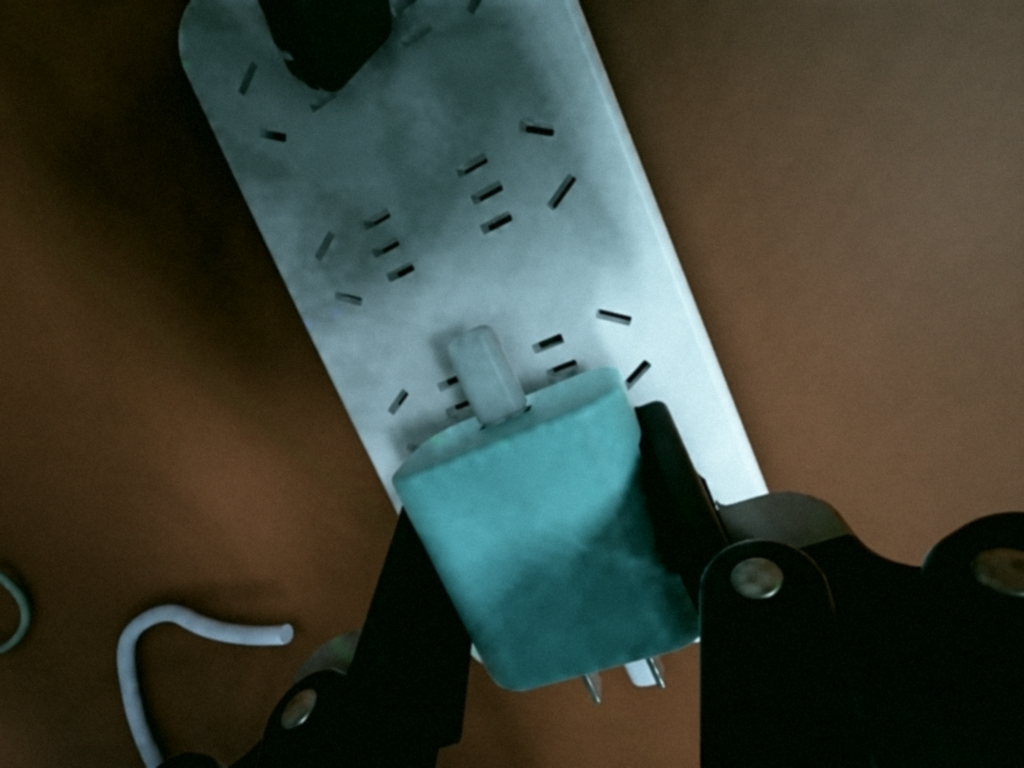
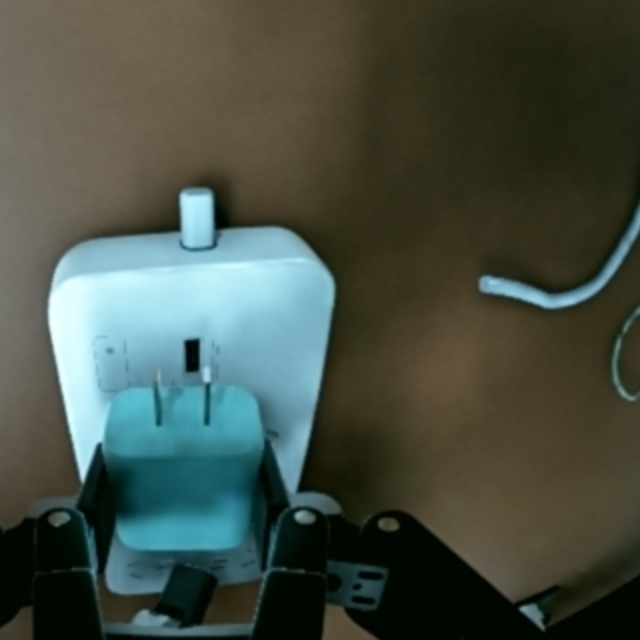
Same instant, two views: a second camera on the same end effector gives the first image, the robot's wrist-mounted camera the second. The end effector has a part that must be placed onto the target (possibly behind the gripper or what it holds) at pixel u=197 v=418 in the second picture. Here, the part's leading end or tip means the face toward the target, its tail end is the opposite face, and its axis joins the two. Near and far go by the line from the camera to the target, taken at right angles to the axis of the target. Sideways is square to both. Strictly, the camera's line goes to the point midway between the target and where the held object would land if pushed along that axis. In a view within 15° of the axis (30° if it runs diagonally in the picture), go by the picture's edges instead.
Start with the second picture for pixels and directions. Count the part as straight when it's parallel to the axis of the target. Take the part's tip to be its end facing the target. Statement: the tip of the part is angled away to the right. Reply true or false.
true

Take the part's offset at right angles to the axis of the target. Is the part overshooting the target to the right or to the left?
left

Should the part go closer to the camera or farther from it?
Farther
